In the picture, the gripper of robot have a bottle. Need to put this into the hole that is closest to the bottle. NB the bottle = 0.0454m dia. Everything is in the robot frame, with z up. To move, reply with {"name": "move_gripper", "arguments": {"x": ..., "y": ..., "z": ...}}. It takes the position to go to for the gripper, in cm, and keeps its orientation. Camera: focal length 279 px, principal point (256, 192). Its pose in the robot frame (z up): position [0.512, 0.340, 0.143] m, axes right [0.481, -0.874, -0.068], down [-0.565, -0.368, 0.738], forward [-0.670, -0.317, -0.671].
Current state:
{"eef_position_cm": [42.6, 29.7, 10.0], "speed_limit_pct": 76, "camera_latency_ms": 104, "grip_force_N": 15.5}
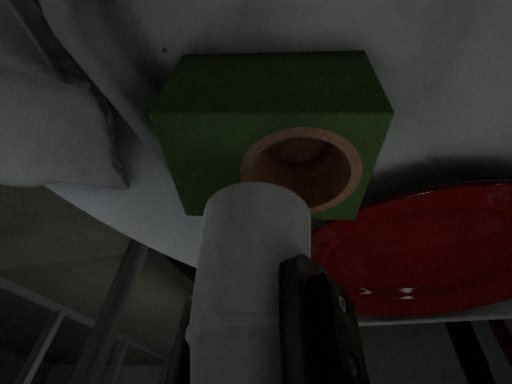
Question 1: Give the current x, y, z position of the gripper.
[42.6, 29.7, 10.0]
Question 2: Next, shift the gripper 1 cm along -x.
{"name": "move_gripper", "arguments": {"x": 41.6, "y": 29.7, "z": 10.0}}
